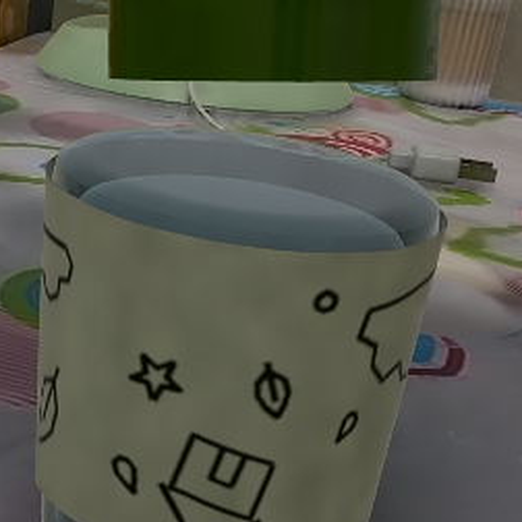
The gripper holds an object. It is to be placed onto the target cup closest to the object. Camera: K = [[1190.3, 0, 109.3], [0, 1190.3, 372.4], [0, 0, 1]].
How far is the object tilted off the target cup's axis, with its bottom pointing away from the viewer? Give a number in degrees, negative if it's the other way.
-8
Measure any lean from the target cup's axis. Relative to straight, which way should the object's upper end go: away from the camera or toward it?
Its upper end should go toward the camera.
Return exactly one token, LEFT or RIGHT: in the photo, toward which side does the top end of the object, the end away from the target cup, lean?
LEFT
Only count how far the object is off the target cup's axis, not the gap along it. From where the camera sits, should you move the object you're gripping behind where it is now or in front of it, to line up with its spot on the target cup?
Behind
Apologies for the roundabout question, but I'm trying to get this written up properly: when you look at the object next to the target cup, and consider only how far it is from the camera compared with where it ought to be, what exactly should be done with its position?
Move it farther from the camera
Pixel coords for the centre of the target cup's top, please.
[248, 168]
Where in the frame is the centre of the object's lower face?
[269, 78]
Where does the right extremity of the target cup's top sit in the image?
[437, 194]
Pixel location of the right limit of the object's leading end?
[435, 79]
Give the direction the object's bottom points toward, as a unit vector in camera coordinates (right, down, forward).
[0.00, 0.97, 0.26]
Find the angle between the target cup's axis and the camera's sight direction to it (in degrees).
77°
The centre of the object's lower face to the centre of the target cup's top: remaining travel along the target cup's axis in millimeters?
15.7 mm
